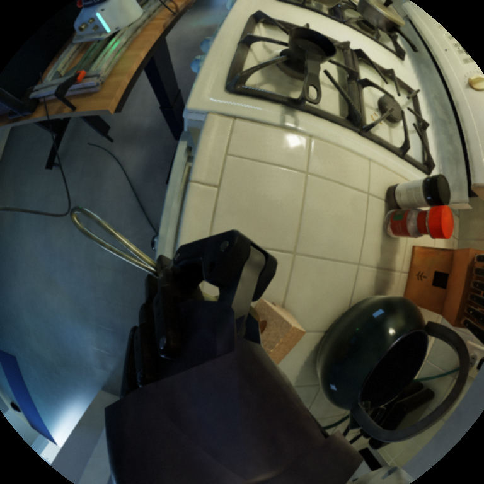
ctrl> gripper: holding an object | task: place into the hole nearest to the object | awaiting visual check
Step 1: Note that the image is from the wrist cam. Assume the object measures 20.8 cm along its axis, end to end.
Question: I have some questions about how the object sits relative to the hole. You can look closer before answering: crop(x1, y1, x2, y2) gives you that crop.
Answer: crop(170, 250, 290, 370)
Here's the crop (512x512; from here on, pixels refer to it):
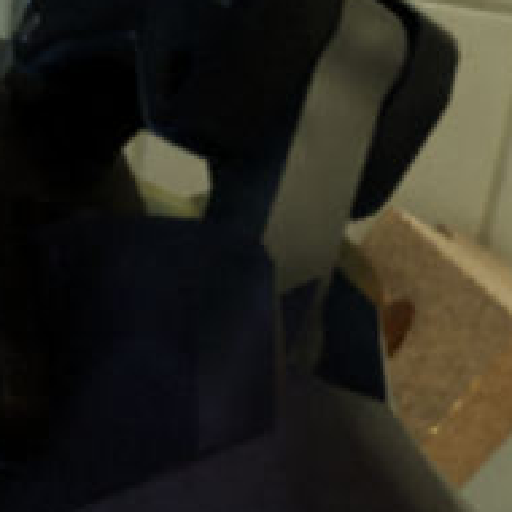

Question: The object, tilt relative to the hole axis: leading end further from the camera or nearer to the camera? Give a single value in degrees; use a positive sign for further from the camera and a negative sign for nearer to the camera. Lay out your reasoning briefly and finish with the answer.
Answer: Leading end at (376, 320)
50 mm back along its center line: (202, 235)
If it were straight, that would be at (241, 264)
The difference has a component of 57.6 px further from the camera
At about 3.37 px/mm, that's 57.6 / 3.37 = 17.1 mm
Its back end leans asin(17.1 / 50) = 20° that way, so its leading end points nearer to the camera
=> -20

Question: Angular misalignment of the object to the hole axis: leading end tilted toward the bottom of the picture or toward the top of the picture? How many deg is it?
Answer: down, 3 degrees

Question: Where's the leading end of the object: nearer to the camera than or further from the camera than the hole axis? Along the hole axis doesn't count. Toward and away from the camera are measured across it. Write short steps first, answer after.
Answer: Leading end at (376, 320), hole at (365, 350)
Gap along the axis ≈ 5.5 mm
Pushed straight in, it lands at (388, 325)
Its miss has a component of 11.8 px nearer to the camera
Scale that way ≈ 3.34 px/mm
Offset = 11.8 / 3.34 = 3.5 mm
=> nearer

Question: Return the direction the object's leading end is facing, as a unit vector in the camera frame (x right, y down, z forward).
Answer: [0.78, 0.54, 0.32]

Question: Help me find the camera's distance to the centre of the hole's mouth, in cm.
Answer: 22.0 cm

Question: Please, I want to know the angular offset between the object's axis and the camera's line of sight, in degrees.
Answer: 55 degrees

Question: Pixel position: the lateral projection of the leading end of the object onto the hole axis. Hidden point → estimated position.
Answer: (353, 345)
